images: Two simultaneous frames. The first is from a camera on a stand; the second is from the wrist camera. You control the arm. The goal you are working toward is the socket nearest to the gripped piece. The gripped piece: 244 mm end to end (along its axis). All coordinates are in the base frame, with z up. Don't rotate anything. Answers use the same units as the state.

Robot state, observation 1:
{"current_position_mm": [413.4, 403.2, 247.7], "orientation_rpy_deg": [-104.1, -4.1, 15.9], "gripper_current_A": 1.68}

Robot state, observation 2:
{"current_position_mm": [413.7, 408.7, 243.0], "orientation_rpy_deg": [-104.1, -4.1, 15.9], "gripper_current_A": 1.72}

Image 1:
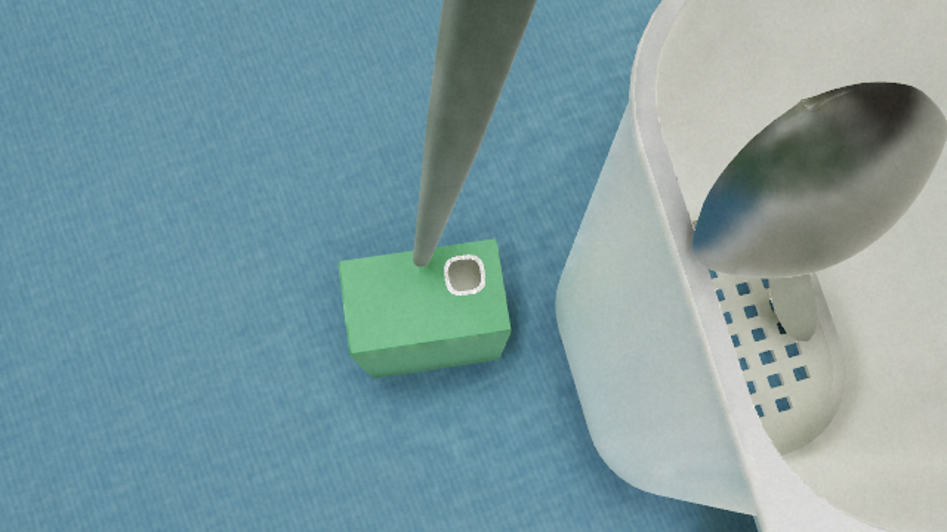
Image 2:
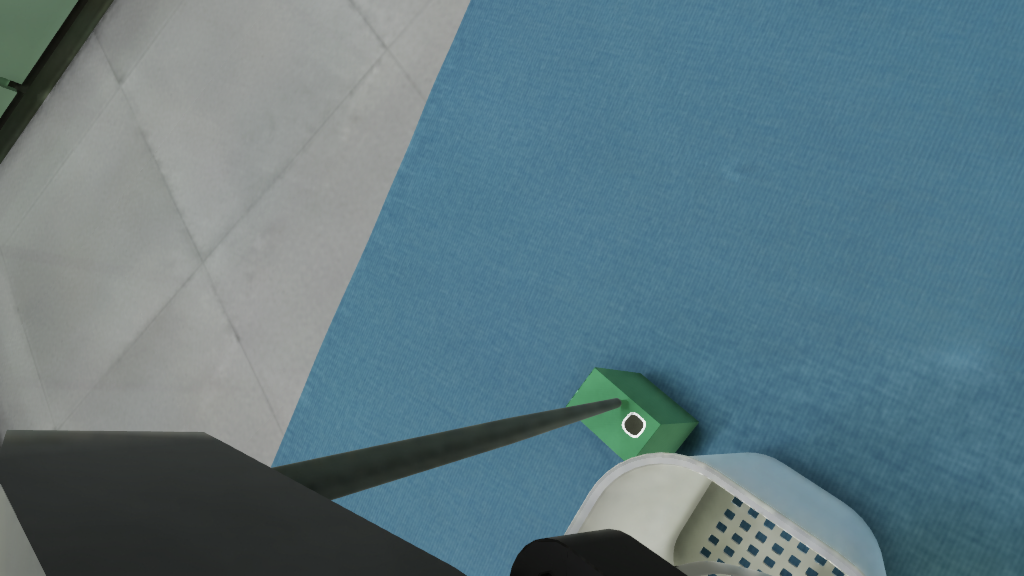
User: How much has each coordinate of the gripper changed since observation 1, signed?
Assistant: [0.3, 5.5, -4.7]
